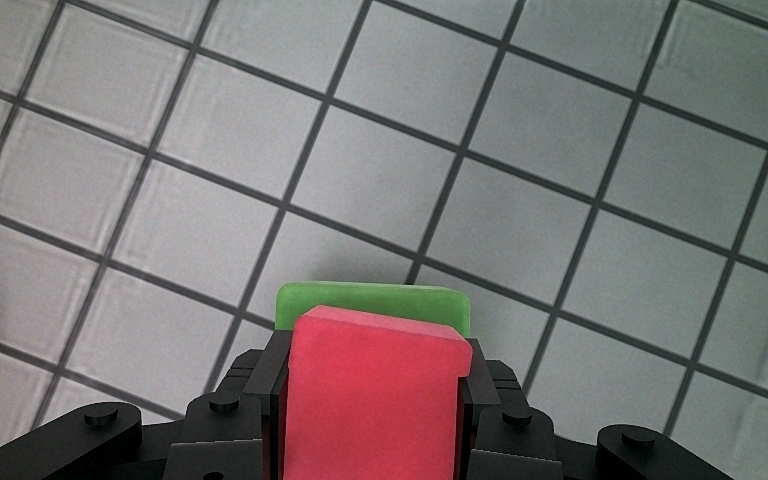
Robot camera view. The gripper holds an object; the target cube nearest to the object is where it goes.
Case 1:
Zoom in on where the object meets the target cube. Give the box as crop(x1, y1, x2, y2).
crop(230, 80, 630, 480)
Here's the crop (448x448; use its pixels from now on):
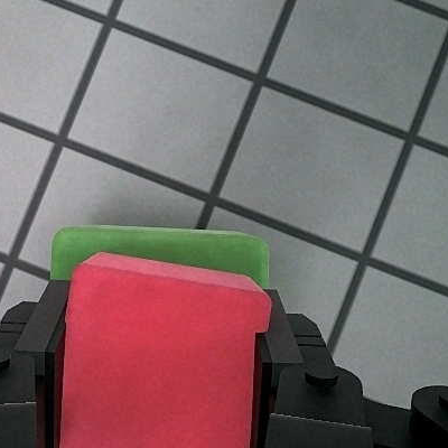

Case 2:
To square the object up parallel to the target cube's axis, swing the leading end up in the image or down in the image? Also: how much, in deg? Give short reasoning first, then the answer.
Leading end at [160, 344]
30 mm back along its center line: [157, 374]
If it were straight, that would be at [158, 372]
The difference has a component of 2.0 px down in the image
At about 5.61 px/mm, that's 2.0 / 5.61 = 0.4 mm
Its rear end leans asin(0.4 / 30) = 1° that way, so its leading end points up in the image
Answer: 1 deg down

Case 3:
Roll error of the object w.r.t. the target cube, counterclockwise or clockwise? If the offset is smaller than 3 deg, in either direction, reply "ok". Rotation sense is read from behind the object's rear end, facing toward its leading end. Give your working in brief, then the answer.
Across its leading end, its midline runs from [81, 331] to [239, 357]
Matched to the target cube, that would run from [80, 340] to [240, 348]
So it's rolled about 6° clockwise
Answer: clockwise

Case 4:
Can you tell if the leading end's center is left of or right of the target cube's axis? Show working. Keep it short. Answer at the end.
Leading end at [160, 344], target cube at [155, 340]
Gap along the axis ≈ 2.9 mm
Pushed straight on, it lands at [160, 342]
Its miss has a component of 5.0 px right
Scale that way ≈ 4.48 px/mm
Offset = 5.0 / 4.48 = 1.1 mm
Answer: right

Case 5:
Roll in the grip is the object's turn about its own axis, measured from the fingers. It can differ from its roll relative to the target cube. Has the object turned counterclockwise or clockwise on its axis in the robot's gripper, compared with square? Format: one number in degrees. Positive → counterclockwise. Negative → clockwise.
-7
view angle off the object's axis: 10 deg
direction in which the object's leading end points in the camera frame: [0.00, 0.03, 1.00]
